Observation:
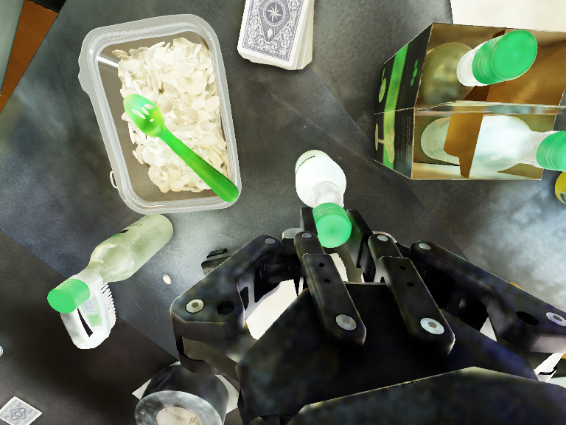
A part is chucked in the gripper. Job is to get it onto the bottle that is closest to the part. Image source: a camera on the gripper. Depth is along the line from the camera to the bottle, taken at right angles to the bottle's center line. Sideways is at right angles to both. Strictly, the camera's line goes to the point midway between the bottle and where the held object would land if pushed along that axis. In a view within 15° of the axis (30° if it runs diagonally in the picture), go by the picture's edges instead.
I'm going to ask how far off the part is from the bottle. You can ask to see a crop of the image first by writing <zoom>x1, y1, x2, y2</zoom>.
<zoom>280, 170, 380, 270</zoom>
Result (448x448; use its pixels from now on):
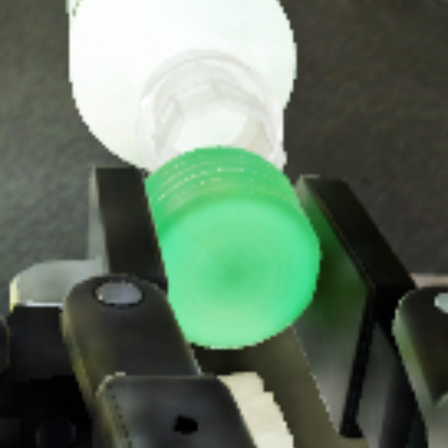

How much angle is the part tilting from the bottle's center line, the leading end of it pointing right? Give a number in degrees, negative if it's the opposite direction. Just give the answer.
-1

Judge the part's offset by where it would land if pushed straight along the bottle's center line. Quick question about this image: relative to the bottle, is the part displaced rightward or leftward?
It's displaced leftward.

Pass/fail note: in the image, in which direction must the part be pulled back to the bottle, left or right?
Right

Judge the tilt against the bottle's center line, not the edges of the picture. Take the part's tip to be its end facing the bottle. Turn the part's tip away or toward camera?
away

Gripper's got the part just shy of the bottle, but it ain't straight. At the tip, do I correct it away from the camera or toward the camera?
Away

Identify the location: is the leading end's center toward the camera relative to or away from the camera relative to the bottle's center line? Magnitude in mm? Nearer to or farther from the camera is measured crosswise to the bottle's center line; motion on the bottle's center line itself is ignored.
away, 4.0 mm

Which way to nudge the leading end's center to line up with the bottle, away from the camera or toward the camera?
toward
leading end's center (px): (211, 218)
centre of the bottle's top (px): (222, 160)
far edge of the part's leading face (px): (237, 285)
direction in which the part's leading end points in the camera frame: [0.00, -0.41, 0.91]
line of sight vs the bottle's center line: 19 degrees
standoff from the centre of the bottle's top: 11.8 mm
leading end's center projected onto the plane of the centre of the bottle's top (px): (202, 192)
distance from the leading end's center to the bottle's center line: 6.3 mm
